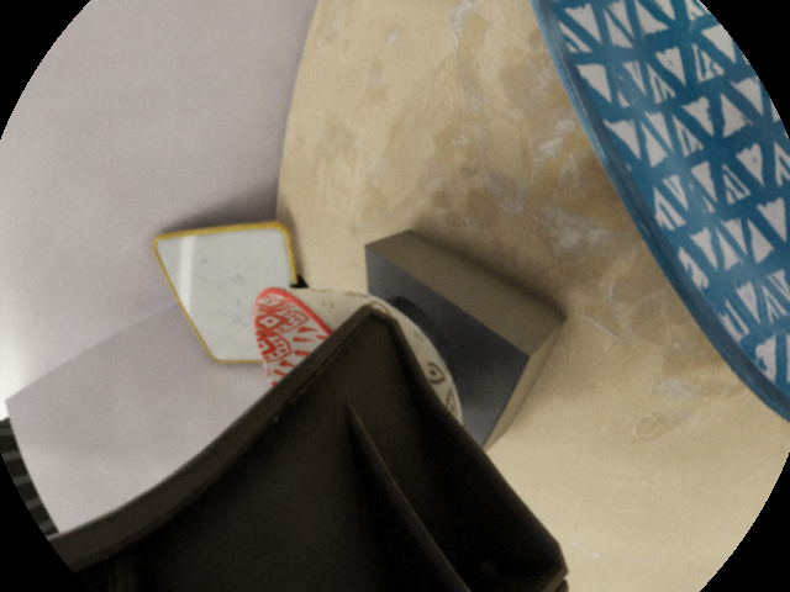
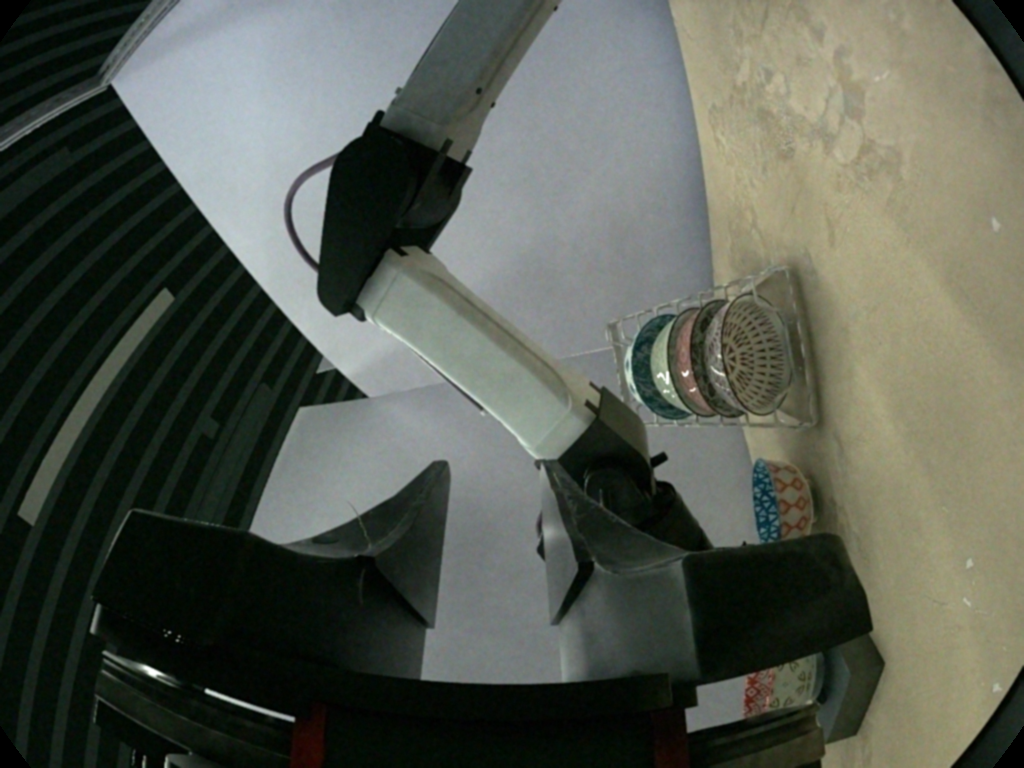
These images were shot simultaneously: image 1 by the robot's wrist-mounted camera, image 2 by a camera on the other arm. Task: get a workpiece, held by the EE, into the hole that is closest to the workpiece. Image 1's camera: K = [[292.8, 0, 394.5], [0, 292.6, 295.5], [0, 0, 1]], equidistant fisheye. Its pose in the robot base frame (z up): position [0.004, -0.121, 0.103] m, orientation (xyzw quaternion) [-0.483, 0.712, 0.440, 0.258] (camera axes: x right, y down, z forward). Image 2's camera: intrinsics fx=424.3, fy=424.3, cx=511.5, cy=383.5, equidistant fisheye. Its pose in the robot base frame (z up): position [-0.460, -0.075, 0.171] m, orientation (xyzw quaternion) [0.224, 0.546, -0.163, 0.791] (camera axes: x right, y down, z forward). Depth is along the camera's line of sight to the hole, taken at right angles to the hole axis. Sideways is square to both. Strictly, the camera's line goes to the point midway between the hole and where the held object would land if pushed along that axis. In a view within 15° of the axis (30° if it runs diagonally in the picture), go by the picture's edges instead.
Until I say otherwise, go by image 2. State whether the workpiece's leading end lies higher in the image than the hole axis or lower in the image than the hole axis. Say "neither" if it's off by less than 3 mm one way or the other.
neither
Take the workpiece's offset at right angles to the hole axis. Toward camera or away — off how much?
5.2 mm toward the camera.
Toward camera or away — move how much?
5.2 mm away from the camera.
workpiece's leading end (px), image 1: (412, 361)
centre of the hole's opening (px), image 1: (413, 348)
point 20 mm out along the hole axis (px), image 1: (382, 366)
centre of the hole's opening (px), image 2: (819, 675)
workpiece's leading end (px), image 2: (816, 674)
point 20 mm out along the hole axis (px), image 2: (799, 680)
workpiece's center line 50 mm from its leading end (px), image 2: (766, 676)
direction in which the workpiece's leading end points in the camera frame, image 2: [0.91, -0.01, -0.41]
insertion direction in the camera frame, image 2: [0.94, -0.18, -0.30]
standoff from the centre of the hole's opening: 4.7 mm
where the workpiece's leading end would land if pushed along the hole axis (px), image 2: (820, 673)
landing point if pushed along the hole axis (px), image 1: (418, 356)
